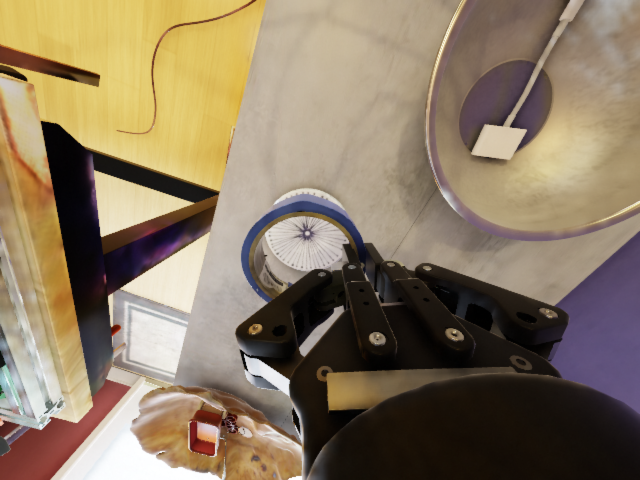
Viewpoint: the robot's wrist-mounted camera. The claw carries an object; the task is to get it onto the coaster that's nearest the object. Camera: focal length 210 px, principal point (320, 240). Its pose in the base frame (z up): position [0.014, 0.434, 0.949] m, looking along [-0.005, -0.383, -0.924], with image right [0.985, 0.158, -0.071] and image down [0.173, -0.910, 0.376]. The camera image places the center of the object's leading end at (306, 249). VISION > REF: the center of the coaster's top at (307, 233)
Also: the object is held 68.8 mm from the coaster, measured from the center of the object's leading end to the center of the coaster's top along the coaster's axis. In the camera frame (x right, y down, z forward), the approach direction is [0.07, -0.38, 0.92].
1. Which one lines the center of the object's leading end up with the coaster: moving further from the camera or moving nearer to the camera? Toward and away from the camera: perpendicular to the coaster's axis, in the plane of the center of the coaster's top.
further
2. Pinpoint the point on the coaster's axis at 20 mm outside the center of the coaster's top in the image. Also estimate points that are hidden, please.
(305, 240)
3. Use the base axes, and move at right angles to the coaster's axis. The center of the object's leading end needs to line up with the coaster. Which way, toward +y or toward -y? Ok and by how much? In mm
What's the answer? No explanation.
-y, 13 mm
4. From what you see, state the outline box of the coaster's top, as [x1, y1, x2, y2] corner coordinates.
[264, 189, 351, 271]
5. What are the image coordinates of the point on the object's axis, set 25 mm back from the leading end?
(304, 263)
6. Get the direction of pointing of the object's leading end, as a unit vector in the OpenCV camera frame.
[-0.03, -0.39, 0.92]
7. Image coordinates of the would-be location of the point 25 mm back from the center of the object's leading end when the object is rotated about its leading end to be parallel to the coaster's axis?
(301, 263)
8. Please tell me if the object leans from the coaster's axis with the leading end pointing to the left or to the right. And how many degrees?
left, 6 deg
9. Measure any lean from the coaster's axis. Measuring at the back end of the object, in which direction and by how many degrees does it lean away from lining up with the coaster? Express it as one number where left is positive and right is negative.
-6°
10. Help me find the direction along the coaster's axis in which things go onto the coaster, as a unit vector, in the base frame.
[0.00, 0.00, -1.00]
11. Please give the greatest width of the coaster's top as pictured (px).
87 px
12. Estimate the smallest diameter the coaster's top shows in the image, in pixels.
81 px
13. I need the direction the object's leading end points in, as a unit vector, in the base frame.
[-0.10, 0.00, -1.00]
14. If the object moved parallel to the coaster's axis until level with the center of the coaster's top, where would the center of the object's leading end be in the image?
(313, 224)
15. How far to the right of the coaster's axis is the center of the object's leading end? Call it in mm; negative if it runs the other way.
4
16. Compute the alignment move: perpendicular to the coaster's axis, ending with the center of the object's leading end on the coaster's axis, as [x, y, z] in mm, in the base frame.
[-5.8, -12.7, 0.0]
